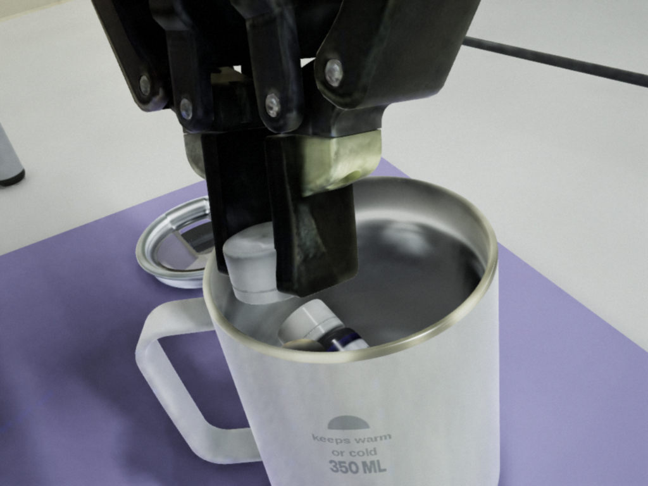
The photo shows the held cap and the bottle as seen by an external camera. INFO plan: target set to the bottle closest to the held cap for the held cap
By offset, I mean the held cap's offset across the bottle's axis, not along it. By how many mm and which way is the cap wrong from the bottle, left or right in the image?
0.7 mm left

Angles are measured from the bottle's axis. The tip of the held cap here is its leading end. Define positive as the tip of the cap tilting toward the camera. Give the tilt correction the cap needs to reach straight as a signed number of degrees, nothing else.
-12

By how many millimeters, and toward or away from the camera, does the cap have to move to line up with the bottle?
1.4 mm toward the camera.
